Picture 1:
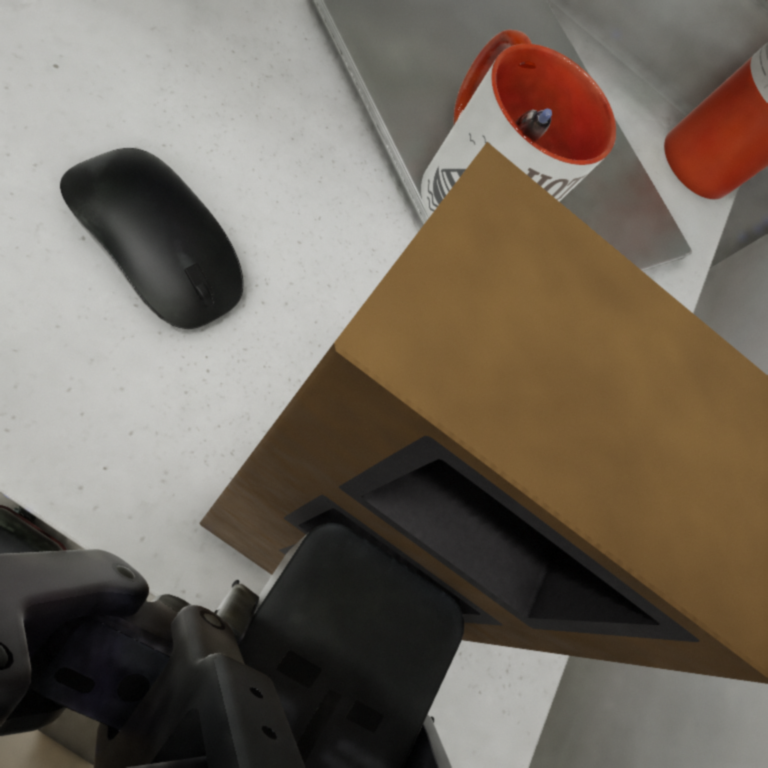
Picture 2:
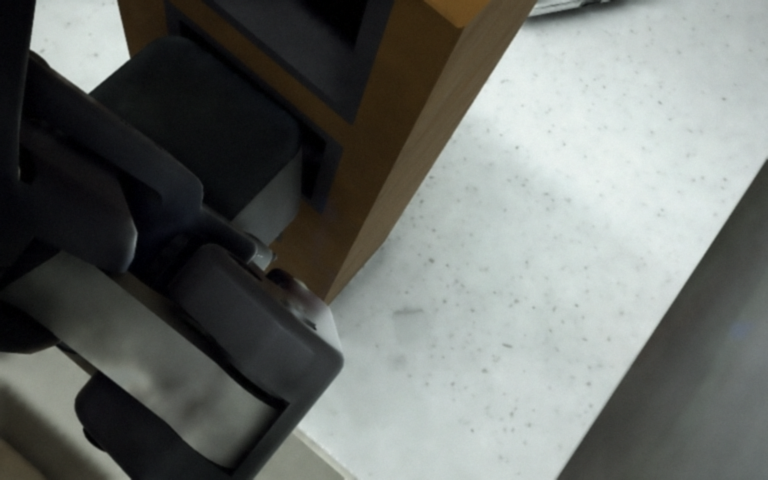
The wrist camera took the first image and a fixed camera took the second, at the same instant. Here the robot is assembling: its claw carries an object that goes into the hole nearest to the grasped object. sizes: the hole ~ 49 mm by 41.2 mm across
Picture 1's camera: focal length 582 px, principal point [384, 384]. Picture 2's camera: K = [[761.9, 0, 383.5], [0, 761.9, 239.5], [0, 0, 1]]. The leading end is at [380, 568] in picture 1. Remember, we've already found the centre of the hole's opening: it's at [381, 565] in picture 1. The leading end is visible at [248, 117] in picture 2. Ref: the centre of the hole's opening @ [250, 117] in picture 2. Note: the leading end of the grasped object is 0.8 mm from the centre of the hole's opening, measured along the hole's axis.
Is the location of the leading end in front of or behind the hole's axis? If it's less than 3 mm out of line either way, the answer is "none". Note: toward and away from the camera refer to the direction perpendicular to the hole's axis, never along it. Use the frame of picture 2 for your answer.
none
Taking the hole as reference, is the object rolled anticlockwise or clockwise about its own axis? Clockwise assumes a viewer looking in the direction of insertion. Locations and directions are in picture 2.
Anticlockwise
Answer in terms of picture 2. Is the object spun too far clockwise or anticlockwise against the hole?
anticlockwise
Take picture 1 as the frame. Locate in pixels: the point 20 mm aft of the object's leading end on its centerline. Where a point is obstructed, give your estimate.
[343, 632]
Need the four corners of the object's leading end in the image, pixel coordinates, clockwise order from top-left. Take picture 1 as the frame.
[311, 538], [338, 516], [465, 604], [414, 609]
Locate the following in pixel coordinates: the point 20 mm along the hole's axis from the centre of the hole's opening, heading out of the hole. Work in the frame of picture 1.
[345, 630]
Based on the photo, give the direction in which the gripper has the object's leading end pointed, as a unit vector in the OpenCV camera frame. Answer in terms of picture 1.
[0.50, -0.73, 0.47]
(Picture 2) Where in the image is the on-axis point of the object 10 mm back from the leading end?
[222, 142]
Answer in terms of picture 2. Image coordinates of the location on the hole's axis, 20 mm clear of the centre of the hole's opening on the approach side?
[199, 166]
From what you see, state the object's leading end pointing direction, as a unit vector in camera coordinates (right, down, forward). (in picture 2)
[0.62, -0.70, 0.36]
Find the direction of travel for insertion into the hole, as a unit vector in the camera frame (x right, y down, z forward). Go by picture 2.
[0.62, -0.70, 0.35]
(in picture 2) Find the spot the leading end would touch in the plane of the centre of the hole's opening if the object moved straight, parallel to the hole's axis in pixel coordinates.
[250, 116]
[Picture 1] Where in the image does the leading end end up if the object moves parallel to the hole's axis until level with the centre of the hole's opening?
[381, 565]
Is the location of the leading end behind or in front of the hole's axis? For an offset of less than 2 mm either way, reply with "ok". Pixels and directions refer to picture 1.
ok
